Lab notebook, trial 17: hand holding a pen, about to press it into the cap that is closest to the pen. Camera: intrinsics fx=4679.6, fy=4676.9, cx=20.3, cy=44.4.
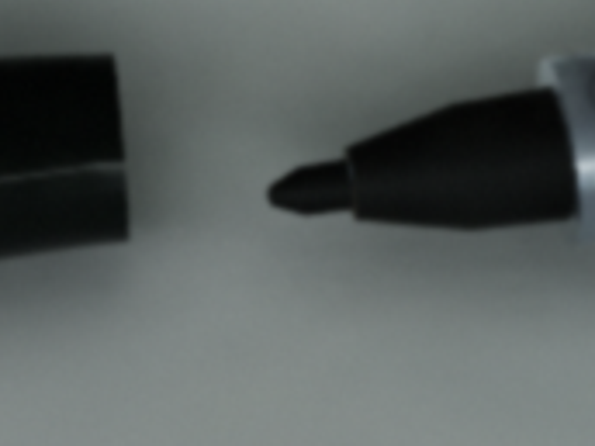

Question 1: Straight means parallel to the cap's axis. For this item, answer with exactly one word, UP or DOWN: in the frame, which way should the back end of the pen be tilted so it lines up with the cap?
DOWN
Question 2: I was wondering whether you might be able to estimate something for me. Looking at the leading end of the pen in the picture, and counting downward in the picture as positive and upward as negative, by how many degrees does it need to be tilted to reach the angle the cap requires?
-4°
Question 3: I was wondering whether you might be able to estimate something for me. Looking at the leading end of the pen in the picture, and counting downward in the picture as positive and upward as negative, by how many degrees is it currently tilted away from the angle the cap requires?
+4°
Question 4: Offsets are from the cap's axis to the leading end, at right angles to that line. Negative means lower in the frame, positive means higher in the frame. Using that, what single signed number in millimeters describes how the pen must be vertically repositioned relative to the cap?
+4.8 mm
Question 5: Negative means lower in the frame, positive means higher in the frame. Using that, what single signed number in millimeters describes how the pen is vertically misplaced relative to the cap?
-4.8 mm
